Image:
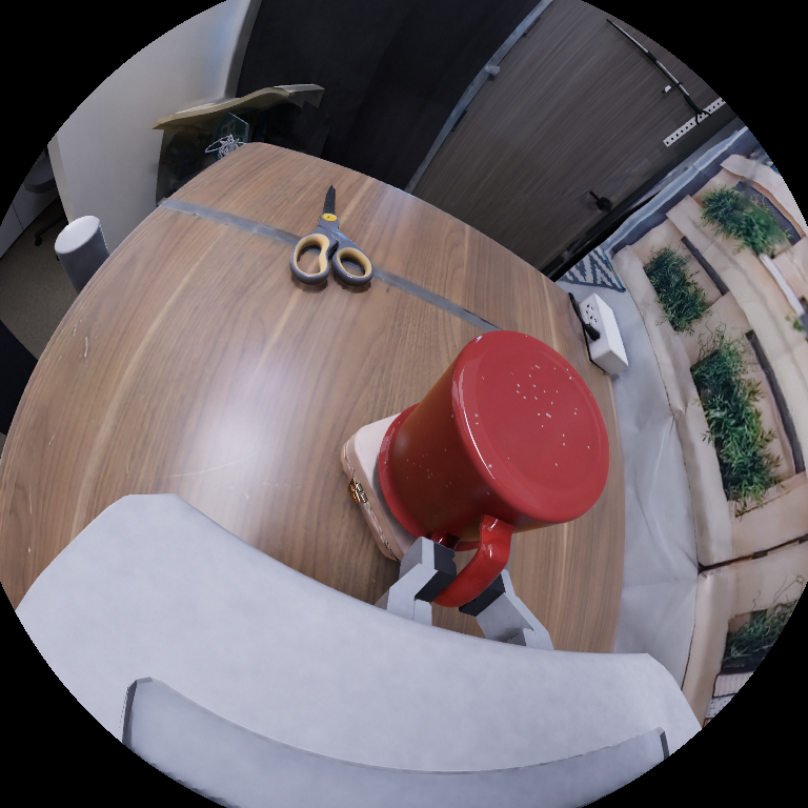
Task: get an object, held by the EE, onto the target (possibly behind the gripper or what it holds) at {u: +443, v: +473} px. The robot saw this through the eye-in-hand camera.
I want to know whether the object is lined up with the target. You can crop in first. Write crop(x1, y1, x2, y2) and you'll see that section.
crop(270, 200, 700, 630)
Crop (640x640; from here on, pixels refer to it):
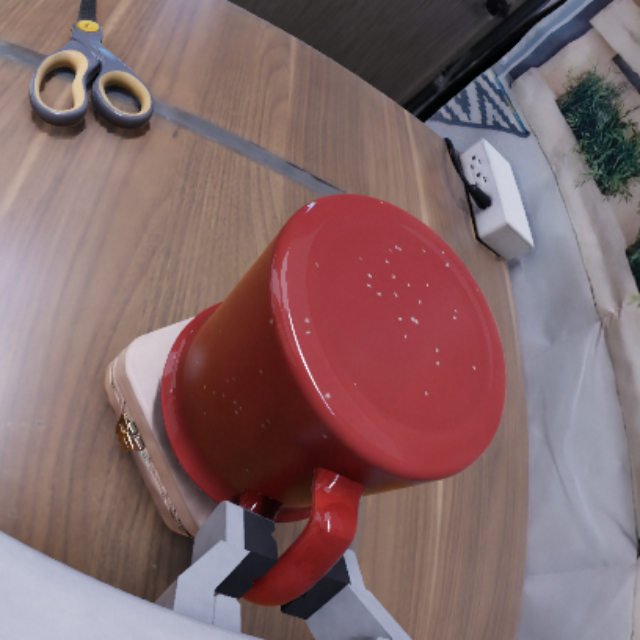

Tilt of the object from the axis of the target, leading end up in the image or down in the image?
Down

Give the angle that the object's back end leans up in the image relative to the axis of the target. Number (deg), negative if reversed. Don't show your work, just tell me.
7

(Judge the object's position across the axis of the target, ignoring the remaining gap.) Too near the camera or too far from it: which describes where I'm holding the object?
Too near the camera.

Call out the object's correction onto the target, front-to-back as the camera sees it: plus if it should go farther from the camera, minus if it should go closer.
+8.9 mm

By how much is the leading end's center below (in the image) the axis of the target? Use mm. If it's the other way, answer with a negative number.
1.0

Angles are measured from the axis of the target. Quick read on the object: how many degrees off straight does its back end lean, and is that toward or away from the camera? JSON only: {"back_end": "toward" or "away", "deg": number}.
{"back_end": "toward", "deg": 4}

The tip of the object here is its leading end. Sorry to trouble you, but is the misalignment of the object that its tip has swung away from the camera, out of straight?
Yes

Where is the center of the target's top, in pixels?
(257, 407)

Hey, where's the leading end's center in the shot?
(275, 404)

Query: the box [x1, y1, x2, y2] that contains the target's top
[131, 293, 355, 541]

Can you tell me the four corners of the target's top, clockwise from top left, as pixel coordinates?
(131, 350), (284, 293), (355, 447), (220, 541)

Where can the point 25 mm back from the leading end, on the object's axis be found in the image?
(308, 384)

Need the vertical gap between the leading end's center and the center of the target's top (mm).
26.8
